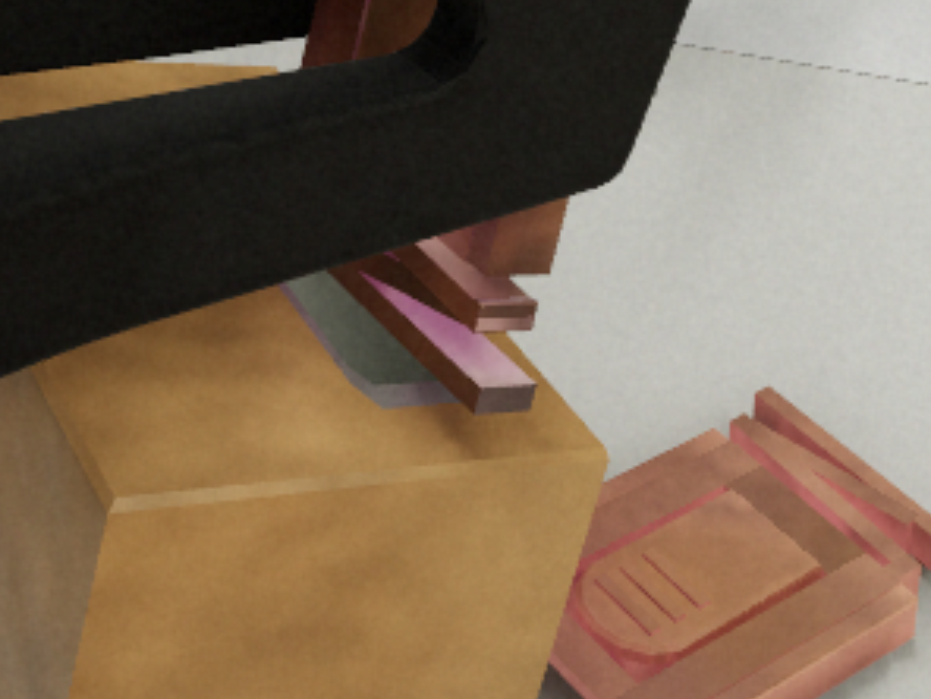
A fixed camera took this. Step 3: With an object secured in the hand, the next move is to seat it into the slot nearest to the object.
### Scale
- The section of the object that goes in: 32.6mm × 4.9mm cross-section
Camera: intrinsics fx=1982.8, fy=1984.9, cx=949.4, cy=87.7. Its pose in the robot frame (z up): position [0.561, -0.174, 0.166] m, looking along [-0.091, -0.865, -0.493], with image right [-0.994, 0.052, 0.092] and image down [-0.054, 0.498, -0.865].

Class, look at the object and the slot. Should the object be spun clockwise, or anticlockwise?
clockwise

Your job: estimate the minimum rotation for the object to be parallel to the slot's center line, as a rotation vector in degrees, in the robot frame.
[-5, -1, -1]

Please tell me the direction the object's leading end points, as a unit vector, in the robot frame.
[0.21, 0.26, -0.94]

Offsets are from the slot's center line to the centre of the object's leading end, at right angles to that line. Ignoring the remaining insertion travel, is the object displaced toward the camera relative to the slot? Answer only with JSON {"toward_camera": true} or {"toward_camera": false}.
{"toward_camera": true}

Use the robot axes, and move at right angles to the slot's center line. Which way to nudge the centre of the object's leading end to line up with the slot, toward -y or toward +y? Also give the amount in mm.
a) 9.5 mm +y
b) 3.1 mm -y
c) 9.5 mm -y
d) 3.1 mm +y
c

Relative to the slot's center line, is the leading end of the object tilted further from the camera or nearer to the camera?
Nearer

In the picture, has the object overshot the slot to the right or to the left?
It has overshot to the right.

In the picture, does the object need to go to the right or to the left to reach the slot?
It needs to go to the left.
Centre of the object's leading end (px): [384, 300]
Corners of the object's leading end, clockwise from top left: [257, 205], [310, 205], [530, 410], [472, 415]
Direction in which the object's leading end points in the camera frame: [-0.28, 0.93, 0.22]
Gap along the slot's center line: 2.0 mm
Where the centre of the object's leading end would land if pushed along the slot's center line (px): [377, 326]
